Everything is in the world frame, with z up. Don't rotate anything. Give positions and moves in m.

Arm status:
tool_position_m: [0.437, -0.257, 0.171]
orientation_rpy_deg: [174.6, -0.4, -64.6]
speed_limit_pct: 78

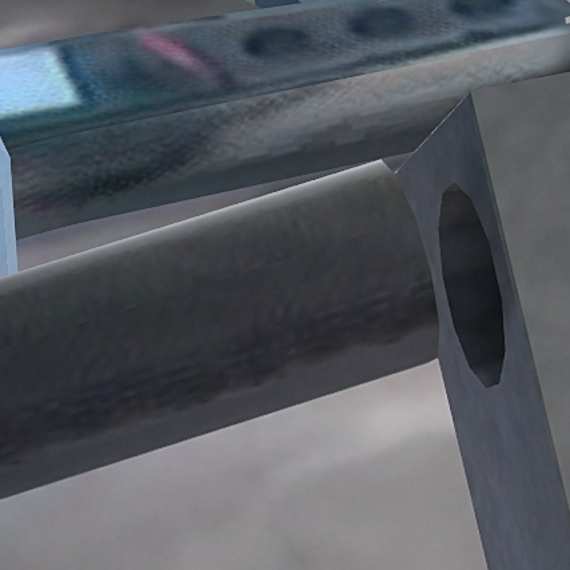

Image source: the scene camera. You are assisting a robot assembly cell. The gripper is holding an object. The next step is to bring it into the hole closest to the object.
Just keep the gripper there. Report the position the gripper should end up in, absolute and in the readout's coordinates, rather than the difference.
[0.437, -0.257, 0.171]
